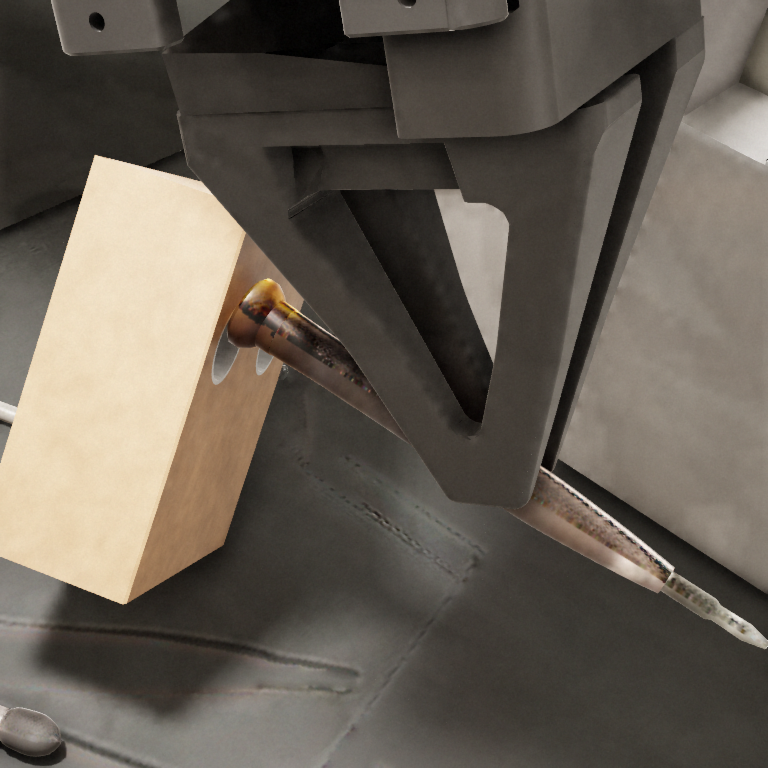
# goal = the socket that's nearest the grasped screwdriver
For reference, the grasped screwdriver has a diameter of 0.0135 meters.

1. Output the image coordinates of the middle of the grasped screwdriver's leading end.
(244, 306)

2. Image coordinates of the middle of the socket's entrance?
(230, 343)

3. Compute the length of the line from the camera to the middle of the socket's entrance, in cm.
26.6 cm

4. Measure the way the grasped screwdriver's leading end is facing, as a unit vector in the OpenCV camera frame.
[-0.82, -0.53, 0.19]

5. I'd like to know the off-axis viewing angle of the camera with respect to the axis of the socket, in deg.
75

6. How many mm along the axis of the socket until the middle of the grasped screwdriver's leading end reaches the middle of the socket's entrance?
2 mm

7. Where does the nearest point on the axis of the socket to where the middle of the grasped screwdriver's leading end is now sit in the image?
(237, 345)

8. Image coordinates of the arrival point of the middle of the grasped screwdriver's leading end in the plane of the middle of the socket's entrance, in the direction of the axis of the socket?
(236, 304)

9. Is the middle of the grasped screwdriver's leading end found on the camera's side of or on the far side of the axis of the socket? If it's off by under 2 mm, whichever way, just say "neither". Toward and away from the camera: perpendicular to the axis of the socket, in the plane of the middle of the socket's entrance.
camera's side

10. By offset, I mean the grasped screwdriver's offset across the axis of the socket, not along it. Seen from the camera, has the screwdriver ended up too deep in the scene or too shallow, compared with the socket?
Too shallow

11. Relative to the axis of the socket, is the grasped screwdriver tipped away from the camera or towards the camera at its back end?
towards

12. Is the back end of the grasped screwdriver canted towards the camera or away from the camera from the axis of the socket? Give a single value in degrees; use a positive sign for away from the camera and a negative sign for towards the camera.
-3

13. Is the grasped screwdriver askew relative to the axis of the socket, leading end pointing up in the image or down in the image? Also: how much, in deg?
13° up

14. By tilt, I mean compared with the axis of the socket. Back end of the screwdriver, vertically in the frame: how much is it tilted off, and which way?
13°, down
